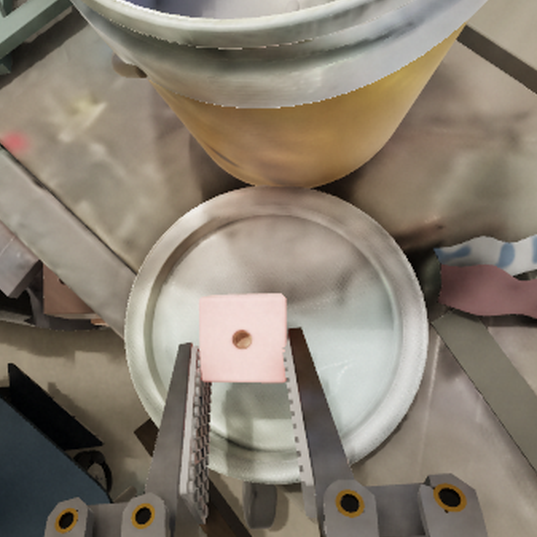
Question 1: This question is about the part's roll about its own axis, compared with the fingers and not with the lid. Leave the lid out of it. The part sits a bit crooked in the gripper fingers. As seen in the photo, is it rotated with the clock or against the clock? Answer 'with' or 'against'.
with
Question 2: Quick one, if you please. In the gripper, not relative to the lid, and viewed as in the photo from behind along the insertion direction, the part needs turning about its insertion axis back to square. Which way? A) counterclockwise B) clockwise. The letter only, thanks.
A
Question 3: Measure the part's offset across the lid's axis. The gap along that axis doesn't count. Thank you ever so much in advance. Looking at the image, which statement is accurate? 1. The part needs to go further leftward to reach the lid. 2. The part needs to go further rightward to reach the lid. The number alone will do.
2
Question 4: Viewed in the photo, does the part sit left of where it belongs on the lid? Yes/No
Yes
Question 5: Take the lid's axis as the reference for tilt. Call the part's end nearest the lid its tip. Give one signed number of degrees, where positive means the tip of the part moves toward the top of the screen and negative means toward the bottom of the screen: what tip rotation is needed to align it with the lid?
-9.7
